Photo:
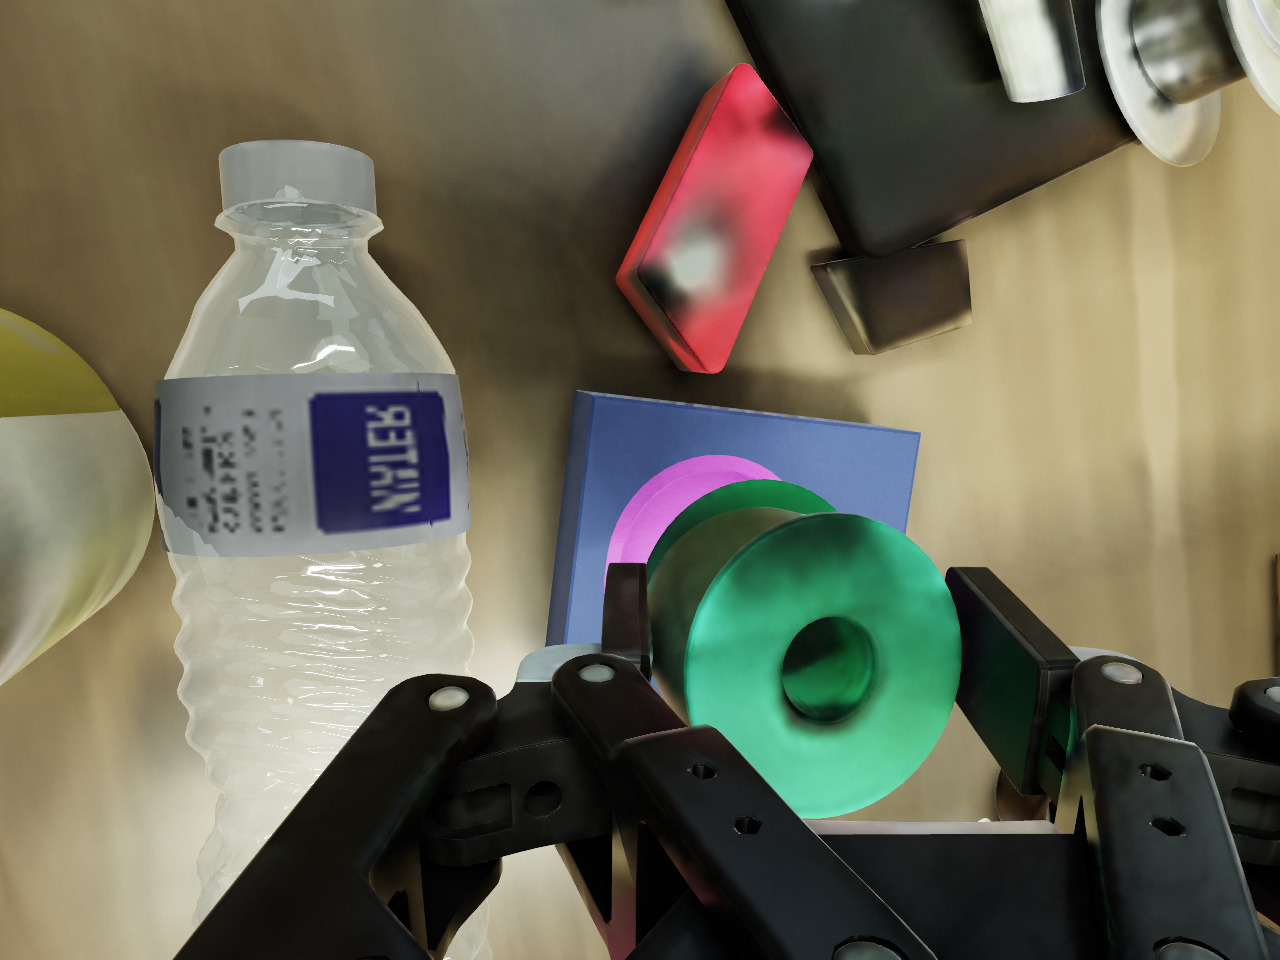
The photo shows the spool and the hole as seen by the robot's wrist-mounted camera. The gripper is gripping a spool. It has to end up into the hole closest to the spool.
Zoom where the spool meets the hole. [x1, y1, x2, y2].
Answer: [470, 340, 970, 840]
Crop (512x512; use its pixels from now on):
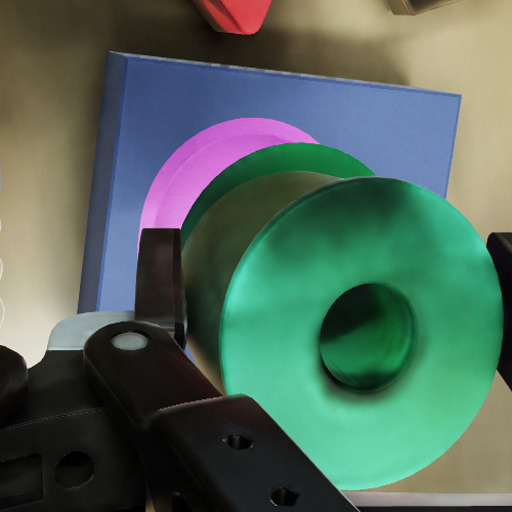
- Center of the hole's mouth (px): (247, 234)
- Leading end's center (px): (291, 270)
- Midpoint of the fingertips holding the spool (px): (329, 270)
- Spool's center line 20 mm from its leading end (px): (331, 301)
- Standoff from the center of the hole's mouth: 57 mm
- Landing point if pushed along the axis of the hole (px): (214, 210)
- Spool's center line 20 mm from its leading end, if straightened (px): (331, 301)
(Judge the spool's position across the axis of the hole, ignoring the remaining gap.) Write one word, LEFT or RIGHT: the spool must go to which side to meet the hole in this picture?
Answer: RIGHT
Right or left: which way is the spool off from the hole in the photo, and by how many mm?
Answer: Left, 9 mm
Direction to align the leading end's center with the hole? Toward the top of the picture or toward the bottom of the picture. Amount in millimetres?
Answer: 6 mm down
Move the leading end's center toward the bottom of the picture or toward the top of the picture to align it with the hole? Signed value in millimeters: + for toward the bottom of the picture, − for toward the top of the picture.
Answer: 6
